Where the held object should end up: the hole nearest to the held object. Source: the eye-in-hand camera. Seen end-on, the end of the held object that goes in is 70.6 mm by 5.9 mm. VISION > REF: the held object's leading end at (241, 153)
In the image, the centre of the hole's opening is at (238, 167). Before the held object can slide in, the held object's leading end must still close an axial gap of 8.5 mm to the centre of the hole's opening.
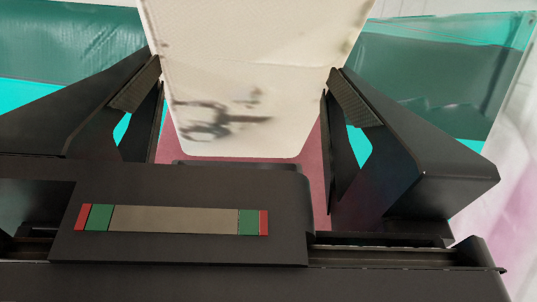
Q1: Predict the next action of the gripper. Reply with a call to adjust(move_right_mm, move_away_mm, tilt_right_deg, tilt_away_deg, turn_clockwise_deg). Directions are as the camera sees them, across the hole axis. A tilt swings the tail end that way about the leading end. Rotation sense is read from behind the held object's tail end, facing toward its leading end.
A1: adjust(-1.8, -4.4, -1, 18, 1)
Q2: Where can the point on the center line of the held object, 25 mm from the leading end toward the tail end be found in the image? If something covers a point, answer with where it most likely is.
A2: (244, 133)
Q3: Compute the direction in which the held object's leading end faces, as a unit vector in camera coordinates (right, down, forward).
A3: [-0.12, 0.45, 0.89]
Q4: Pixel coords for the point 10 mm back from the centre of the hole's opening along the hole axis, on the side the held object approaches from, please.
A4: (238, 156)
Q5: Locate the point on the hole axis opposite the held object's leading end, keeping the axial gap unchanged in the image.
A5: (238, 158)
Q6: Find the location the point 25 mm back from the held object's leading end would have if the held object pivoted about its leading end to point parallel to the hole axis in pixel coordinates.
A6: (243, 122)
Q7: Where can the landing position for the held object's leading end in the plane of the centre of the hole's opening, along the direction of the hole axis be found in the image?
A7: (241, 162)
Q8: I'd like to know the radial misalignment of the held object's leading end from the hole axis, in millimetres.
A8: 4.8
